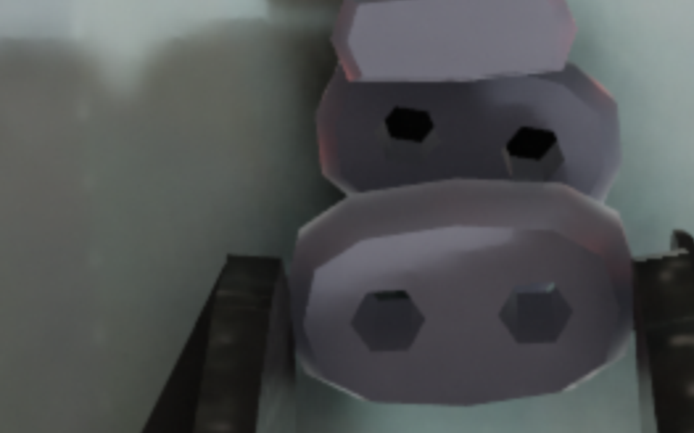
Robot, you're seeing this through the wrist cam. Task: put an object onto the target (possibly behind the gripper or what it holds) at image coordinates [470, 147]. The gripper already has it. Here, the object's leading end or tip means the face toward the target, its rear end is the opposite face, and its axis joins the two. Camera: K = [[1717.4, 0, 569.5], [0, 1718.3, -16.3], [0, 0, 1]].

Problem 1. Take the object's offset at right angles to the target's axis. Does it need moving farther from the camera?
No.
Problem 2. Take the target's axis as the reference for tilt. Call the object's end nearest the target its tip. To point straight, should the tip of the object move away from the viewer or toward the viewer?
away
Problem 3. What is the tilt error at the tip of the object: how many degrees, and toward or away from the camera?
6.7° toward the camera
